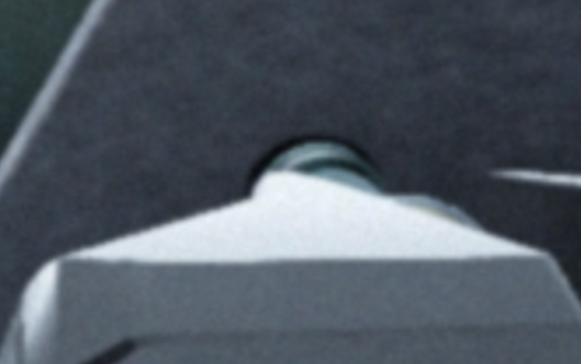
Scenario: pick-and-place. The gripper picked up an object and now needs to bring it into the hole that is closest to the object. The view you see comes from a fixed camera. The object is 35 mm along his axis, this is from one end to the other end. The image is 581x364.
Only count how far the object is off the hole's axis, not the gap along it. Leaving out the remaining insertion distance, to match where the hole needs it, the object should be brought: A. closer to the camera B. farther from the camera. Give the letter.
B
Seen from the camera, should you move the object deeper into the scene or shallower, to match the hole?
Deeper
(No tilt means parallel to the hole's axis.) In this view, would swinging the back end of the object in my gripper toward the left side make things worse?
No
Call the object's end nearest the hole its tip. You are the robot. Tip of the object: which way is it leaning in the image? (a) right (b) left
b
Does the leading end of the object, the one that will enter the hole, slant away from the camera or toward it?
away
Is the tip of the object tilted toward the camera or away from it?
away
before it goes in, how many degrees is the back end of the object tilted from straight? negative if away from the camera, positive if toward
+9°
